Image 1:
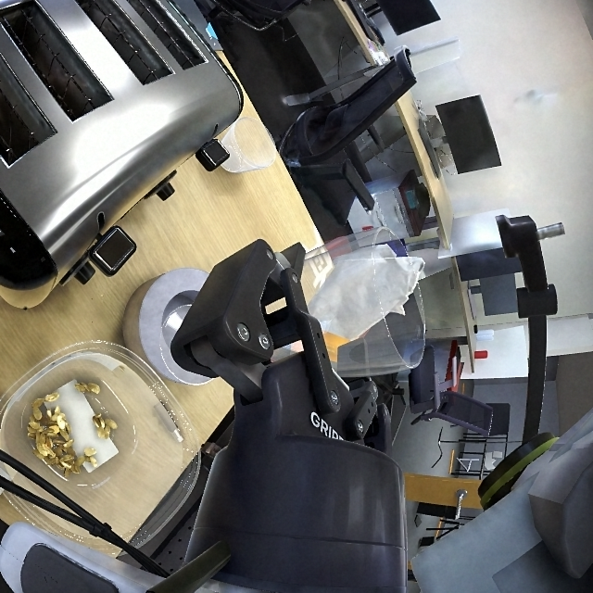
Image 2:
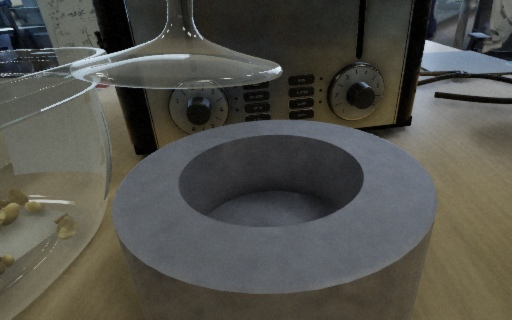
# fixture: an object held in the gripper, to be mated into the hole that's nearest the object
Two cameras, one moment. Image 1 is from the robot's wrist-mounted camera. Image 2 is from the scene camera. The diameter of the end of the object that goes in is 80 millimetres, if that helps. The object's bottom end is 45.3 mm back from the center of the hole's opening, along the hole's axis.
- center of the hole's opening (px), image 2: (269, 169)
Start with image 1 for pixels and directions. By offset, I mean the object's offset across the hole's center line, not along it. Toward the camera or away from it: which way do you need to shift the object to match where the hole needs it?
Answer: Away
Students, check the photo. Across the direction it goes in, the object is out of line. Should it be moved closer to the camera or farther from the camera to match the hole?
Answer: Farther
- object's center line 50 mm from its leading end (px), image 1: (226, 338)
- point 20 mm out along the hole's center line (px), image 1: (202, 325)
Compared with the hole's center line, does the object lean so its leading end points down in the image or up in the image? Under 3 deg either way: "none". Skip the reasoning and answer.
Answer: down
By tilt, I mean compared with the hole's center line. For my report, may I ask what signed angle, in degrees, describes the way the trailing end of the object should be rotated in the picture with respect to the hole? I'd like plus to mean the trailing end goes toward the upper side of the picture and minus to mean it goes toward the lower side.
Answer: -7°
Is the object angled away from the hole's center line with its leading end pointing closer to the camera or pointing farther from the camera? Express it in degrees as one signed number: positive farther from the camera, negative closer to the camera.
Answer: -1
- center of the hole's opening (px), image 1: (193, 325)
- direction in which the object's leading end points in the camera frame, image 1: [-0.77, 0.22, 0.60]
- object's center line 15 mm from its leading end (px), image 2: (181, 31)
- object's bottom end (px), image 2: (183, 71)
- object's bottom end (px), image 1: (195, 344)
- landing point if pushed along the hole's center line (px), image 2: (199, 169)
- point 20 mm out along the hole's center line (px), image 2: (267, 128)
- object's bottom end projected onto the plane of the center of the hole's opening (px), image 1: (174, 344)
